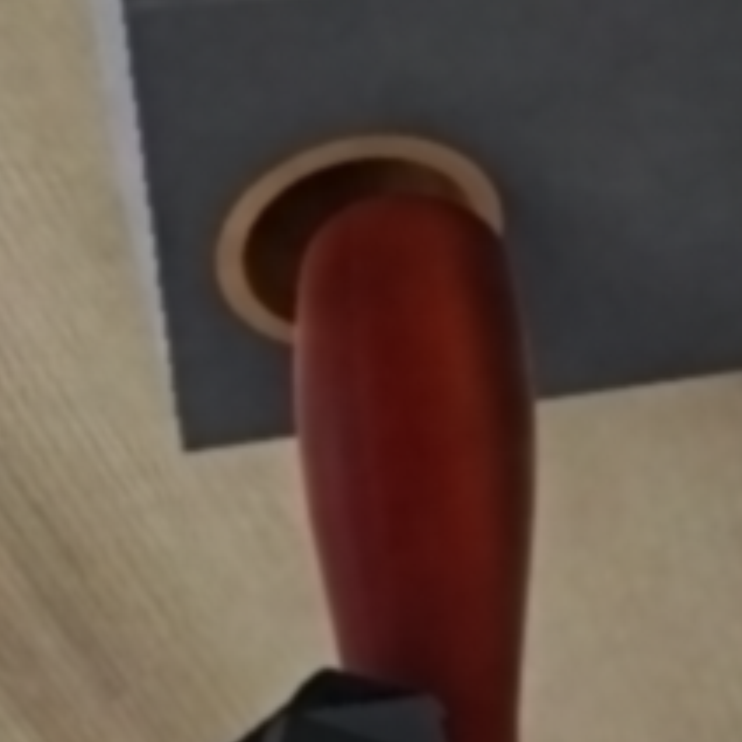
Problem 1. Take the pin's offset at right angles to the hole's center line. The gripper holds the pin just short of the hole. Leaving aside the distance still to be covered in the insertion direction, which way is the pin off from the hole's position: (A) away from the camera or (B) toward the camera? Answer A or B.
B
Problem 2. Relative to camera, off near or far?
Near
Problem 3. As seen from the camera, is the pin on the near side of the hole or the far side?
near
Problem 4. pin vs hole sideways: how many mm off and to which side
3.1 mm, right
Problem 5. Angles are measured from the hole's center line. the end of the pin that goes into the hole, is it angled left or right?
right
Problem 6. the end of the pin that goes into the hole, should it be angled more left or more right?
left
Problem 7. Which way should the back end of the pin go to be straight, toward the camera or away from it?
Away from the camera, by 9°.
